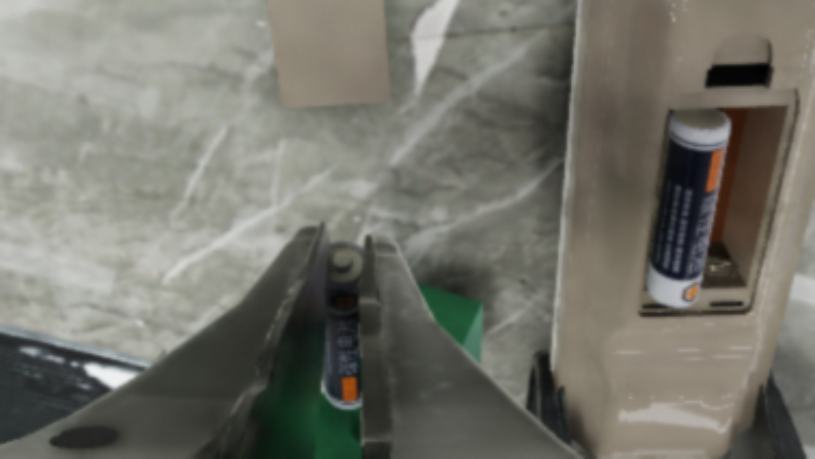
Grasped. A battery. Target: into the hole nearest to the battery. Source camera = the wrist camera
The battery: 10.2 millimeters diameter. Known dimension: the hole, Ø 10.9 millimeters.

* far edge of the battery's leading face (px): [347, 363]
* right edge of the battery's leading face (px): [373, 384]
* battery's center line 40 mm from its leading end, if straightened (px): [335, 235]

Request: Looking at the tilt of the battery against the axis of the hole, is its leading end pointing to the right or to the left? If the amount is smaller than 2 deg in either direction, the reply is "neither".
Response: neither

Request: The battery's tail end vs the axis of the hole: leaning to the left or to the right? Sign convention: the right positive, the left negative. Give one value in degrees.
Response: 1
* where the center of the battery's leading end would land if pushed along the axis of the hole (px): [349, 393]

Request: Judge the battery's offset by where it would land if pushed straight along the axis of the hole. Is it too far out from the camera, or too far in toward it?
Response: Too far out from the camera, 7.4 mm.
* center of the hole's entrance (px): [375, 422]
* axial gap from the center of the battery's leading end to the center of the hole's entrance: 2.0 mm
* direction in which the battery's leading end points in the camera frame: [0.01, 0.75, 0.66]
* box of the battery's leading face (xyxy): [323, 363, 373, 411]

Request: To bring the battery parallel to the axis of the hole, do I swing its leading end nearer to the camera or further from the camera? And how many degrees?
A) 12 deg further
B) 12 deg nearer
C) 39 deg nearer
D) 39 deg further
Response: B
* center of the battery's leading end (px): [348, 386]

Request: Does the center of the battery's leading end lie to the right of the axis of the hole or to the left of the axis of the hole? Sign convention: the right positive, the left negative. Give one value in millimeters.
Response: -4.9

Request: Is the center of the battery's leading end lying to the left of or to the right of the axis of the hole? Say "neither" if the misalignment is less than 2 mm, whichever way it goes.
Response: left
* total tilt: 12 deg
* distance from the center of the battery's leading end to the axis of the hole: 8.9 mm
